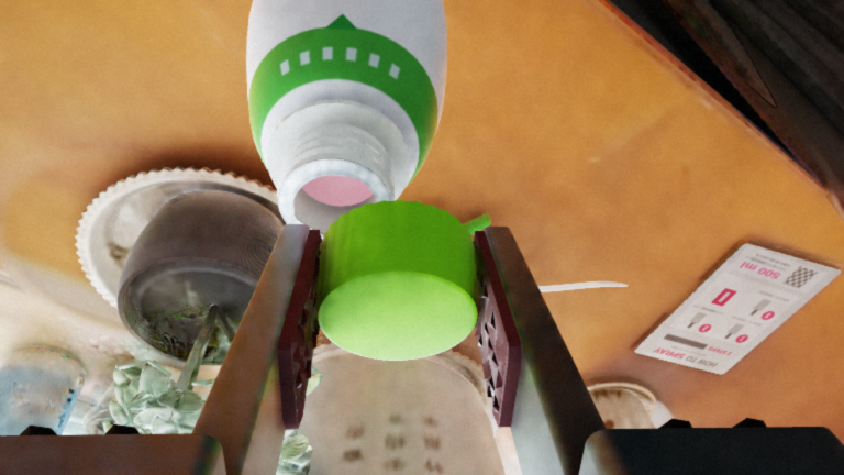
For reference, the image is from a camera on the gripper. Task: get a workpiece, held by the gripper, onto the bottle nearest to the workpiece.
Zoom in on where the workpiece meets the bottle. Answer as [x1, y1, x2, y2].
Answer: [160, 30, 540, 410]
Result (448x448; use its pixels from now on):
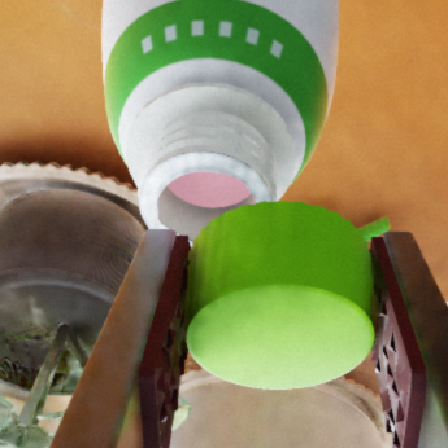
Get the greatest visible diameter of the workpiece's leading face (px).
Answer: 182
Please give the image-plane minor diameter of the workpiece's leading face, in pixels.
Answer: 117
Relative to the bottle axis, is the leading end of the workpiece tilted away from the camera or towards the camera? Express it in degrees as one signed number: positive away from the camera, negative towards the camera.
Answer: -6
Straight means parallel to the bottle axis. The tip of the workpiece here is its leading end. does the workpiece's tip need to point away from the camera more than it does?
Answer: yes
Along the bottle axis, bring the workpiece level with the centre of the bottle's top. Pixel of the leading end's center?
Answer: [279, 207]
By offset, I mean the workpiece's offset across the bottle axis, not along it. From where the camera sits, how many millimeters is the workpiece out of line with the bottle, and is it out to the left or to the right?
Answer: 13.7 mm, to the right
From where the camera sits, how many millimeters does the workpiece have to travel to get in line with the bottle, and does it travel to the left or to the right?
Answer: 13.7 mm, to the left
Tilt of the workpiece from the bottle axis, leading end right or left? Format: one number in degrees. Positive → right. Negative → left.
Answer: -1
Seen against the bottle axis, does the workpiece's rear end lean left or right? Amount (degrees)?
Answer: 1° right
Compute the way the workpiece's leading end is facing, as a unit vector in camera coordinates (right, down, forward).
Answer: [-0.04, -0.75, 0.66]
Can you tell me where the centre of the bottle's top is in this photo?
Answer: [206, 207]
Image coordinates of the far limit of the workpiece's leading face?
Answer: [273, 317]
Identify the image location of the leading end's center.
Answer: [279, 264]
